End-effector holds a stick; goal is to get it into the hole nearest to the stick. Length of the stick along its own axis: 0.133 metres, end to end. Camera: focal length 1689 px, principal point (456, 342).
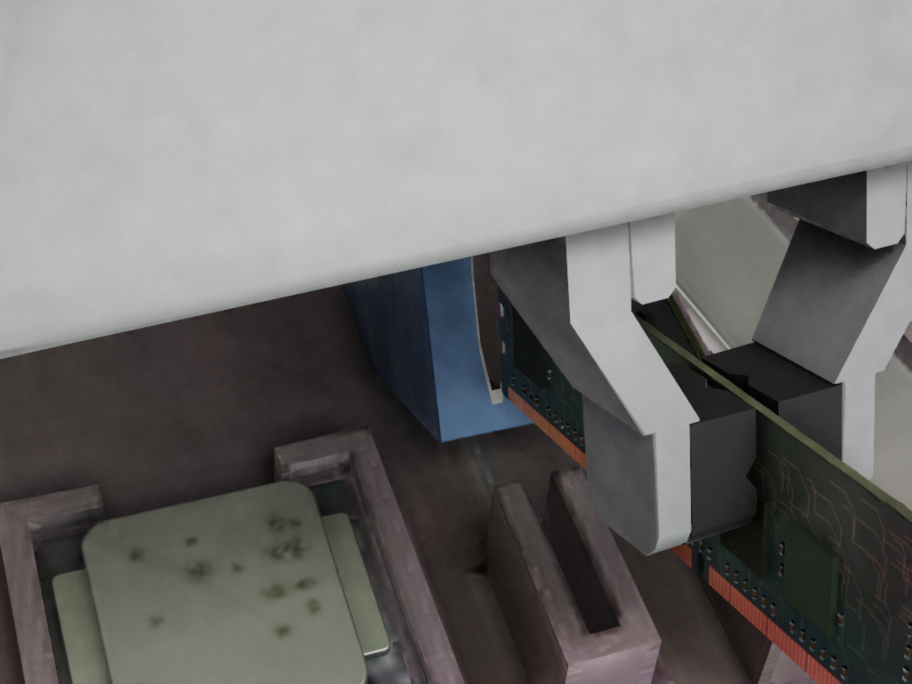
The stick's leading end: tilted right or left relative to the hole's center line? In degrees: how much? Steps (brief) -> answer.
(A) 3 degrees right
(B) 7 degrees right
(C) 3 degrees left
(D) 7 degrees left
Leading end at (502, 308)
50 mm back along its center line: (663, 439)
If it were straight, that would be at (624, 399)
The difference has a component of 43.2 px right
At about 6.81 px/mm, that's 43.2 / 6.81 = 6.3 mm
Its tail end leans asin(6.3 / 50) = 7° that way, so its leading end points left
So: D

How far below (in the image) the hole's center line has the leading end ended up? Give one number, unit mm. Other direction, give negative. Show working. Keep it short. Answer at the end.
Leading end at (502, 308), hole at (487, 299)
Gap along the axis ≈ 5.6 mm
Pushed straight in, it lands at (491, 300)
Its miss has a component of 1.0 px down in the image
Scale that way ≈ 5.88 px/mm
Offset = 1.0 / 5.88 = 0.2 mm
So: 0.2

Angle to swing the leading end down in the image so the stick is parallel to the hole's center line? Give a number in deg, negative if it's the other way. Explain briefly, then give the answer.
Leading end at (502, 308)
50 mm back along its center line: (663, 439)
If it were straight, that would be at (624, 399)
The difference has a component of 46.0 px down in the image
At about 6.98 px/mm, that's 46.0 / 6.98 = 6.6 mm
Its tail end leans asin(6.6 / 50) = 8° that way, so its leading end points up in the image
So: 8

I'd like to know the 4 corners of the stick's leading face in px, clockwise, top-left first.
(495, 221), (502, 220), (508, 392), (501, 393)

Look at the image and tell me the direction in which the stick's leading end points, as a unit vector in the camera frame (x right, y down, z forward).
[-0.42, -0.37, 0.83]
